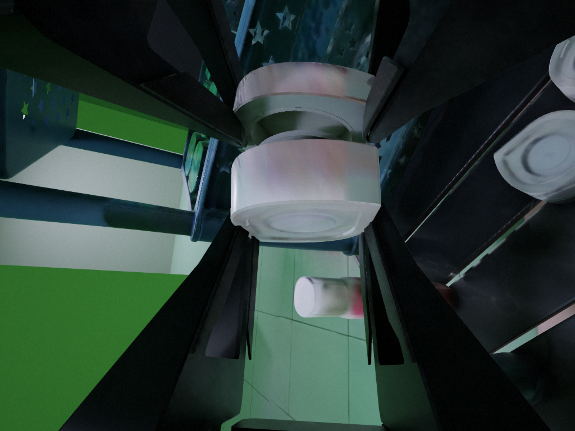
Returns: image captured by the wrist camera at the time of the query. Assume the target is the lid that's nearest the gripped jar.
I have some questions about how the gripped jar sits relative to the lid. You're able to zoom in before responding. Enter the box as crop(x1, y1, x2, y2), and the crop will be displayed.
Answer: crop(210, 80, 400, 270)
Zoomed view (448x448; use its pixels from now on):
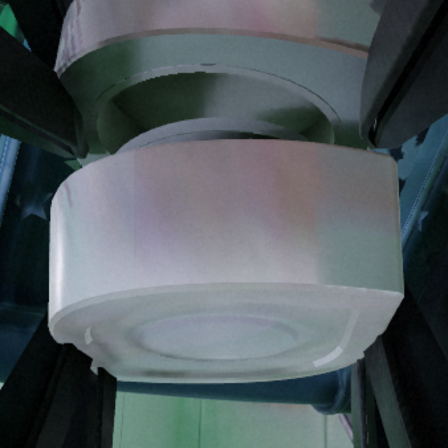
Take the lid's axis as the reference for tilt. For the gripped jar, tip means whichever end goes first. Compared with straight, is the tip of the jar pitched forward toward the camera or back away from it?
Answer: The tip is pitched back away from the camera.
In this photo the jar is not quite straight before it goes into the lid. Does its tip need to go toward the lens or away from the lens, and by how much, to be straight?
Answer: Toward the lens, 3.7°
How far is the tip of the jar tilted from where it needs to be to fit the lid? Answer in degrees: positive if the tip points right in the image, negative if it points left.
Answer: -5.1°
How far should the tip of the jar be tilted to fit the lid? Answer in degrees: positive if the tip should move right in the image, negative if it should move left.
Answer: +5.1°
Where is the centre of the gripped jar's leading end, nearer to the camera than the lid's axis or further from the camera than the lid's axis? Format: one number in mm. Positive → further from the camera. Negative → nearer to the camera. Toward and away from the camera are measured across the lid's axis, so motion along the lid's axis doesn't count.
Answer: 2
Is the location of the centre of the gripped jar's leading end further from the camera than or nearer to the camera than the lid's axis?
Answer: Further
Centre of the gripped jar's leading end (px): (216, 180)
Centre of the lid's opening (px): (214, 143)
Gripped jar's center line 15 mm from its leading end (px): (217, 266)
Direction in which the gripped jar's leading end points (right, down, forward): [0.00, -0.96, 0.30]
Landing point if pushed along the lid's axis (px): (218, 151)
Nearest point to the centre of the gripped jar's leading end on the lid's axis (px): (211, 173)
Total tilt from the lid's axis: 6.3 degrees
